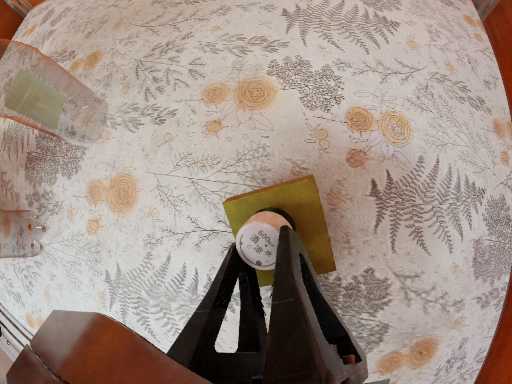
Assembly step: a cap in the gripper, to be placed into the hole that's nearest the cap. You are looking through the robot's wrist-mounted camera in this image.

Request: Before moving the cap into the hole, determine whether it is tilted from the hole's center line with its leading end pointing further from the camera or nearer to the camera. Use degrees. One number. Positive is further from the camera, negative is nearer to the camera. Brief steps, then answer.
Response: Leading end at (269, 235)
10 mm back along its center line: (263, 243)
If it were straight, that would be at (267, 243)
The difference has a component of 1.3 px further from the camera
At about 1.71 px/mm, that's 1.3 / 1.71 = 0.8 mm
Its tail end leans asin(0.8 / 10) = 5° that way, so its leading end points nearer to the camera
Answer: -5
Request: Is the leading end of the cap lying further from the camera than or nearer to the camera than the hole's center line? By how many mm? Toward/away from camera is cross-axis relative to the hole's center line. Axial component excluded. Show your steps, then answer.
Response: Leading end at (269, 235), hole at (271, 230)
Gap along the axis ≈ 13.9 mm
Pushed straight in, it lands at (271, 227)
Its miss has a component of 3.5 px nearer to the camera
Scale that way ≈ 1.5 px/mm
Offset = 3.5 / 1.5 = 2.3 mm
Answer: Nearer, 2.3 mm
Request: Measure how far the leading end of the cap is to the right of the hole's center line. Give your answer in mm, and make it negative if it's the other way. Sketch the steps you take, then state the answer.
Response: Leading end at (269, 235), hole at (271, 230)
Gap along the axis ≈ 13.9 mm
Pushed straight in, it lands at (271, 227)
Its miss has a component of 1.1 px to the left
Scale that way ≈ 1.62 px/mm
Offset = 1.1 / 1.62 = 0.7 mm
Answer: -0.7
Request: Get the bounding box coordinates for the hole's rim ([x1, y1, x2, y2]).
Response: [247, 207, 295, 252]
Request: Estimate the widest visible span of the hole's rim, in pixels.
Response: 48 px
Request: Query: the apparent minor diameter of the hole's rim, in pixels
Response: 44 px
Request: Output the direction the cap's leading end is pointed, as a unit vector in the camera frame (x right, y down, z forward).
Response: [0.36, -0.24, 0.90]
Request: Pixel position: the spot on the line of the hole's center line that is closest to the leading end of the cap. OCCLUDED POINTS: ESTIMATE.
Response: (269, 239)
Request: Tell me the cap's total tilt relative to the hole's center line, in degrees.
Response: 13°
